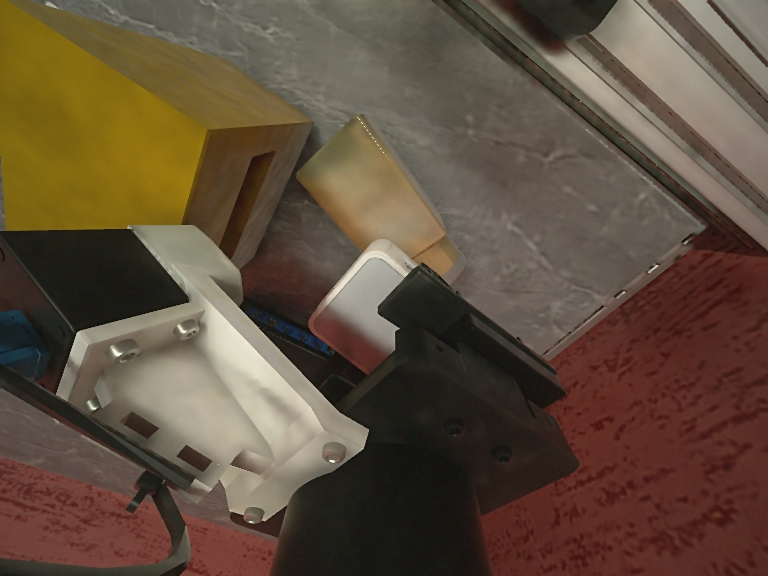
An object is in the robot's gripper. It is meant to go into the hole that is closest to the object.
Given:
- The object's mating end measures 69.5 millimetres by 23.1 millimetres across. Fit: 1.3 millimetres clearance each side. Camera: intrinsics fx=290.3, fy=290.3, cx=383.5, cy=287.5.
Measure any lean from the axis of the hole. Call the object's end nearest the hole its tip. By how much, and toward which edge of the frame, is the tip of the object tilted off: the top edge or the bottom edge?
8° toward the top edge

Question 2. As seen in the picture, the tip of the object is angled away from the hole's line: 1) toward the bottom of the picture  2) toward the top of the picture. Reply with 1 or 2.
2

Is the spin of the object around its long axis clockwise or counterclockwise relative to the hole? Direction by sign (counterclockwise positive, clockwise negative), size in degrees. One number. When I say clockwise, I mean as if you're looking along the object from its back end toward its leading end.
-2

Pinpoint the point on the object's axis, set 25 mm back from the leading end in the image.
[373, 306]

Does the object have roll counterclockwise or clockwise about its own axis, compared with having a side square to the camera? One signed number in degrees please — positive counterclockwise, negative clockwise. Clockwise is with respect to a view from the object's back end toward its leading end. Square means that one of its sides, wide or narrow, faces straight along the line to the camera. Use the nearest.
30

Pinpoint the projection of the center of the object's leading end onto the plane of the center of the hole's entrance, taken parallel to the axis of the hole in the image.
[240, 221]

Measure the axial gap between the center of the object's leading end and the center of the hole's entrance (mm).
61.4 mm

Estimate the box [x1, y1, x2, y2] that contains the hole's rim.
[207, 150, 276, 277]

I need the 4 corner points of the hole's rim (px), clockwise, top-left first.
[252, 156], [276, 150], [232, 257], [207, 277]

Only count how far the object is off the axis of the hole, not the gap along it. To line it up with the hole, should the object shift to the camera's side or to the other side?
the camera's side

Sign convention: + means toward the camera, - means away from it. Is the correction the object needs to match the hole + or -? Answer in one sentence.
The correction is +.

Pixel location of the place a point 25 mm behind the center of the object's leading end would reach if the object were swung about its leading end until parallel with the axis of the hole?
[376, 301]

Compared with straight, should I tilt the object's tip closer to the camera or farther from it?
Closer to the camera.

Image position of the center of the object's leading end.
[340, 280]

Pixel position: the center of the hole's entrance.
[240, 216]

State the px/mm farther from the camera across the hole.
0.6

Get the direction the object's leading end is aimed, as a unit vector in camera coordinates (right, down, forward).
[-0.76, -0.62, -0.18]
